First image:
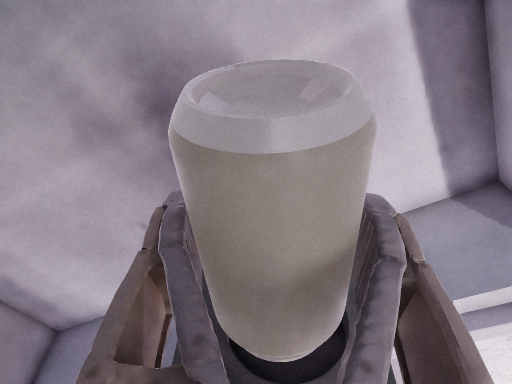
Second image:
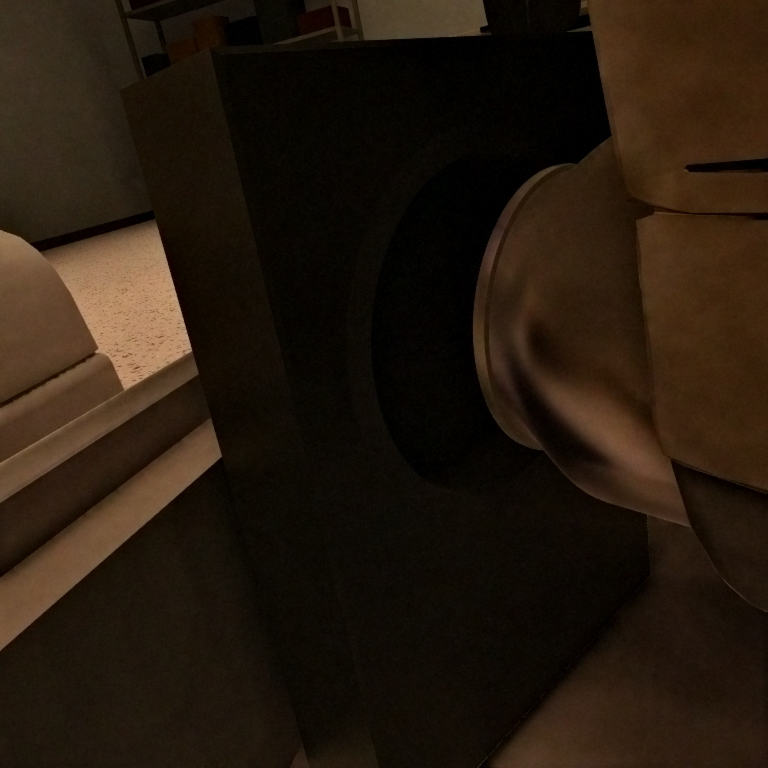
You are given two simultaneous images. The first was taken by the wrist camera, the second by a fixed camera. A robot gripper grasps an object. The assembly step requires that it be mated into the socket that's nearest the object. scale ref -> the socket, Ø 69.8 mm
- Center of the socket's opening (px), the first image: (285, 316)
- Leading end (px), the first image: (278, 310)
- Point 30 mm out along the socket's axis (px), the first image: (285, 285)
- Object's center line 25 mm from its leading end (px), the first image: (277, 281)
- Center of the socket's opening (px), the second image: (496, 329)
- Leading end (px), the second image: (558, 311)
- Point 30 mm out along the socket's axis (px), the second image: (634, 340)
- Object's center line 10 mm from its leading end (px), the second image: (606, 314)
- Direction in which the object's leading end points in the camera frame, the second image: [-0.69, -0.15, 0.71]
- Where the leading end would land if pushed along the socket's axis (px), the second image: (505, 308)
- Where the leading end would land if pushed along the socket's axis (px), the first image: (279, 322)
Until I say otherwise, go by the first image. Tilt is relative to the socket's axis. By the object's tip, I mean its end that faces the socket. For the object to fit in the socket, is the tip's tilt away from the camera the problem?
No
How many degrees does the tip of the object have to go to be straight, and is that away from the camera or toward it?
2°, away from the camera
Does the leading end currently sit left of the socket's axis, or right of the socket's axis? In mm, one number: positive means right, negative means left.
-3.8
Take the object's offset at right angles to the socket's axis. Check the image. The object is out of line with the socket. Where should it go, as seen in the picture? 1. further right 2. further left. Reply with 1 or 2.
1
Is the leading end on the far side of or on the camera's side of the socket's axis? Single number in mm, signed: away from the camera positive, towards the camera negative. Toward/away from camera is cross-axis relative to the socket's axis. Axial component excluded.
-3.4
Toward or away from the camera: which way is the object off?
Toward the camera
